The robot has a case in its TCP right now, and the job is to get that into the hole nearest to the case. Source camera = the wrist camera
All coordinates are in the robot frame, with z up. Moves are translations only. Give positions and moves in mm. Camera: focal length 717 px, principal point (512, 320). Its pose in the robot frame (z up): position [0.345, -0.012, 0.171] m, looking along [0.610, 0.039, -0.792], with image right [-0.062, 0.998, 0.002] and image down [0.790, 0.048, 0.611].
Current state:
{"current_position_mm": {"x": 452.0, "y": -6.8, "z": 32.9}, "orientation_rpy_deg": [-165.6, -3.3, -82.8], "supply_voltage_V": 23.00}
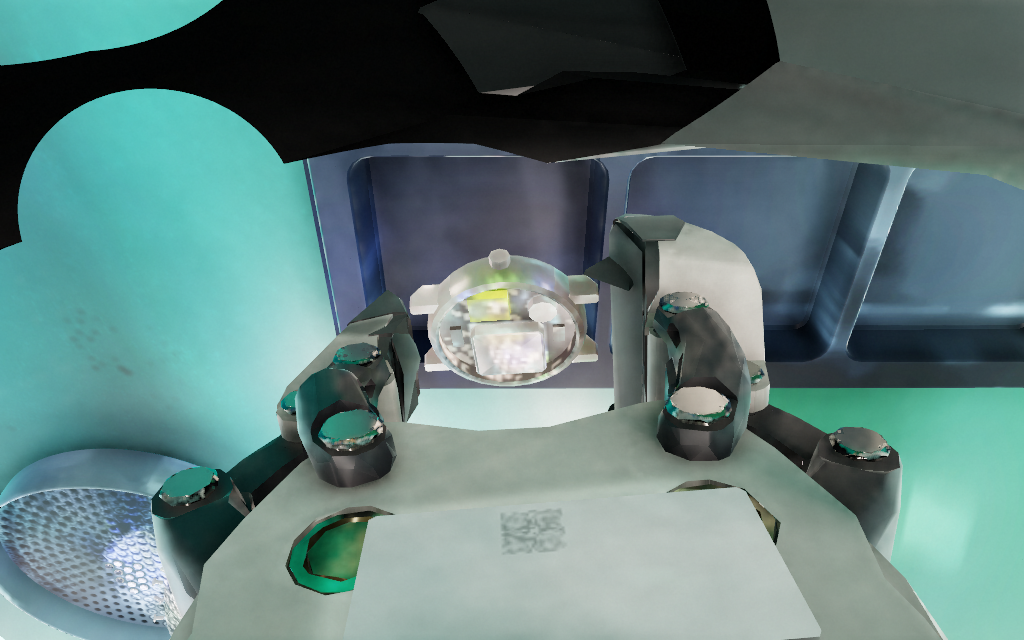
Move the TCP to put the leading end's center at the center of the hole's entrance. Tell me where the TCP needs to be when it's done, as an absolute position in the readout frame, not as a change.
{"x": 452.6, "y": -13.7, "z": 15.8}
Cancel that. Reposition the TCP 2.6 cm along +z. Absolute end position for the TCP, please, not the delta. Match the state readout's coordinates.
{"x": 452.0, "y": -6.8, "z": 58.9}
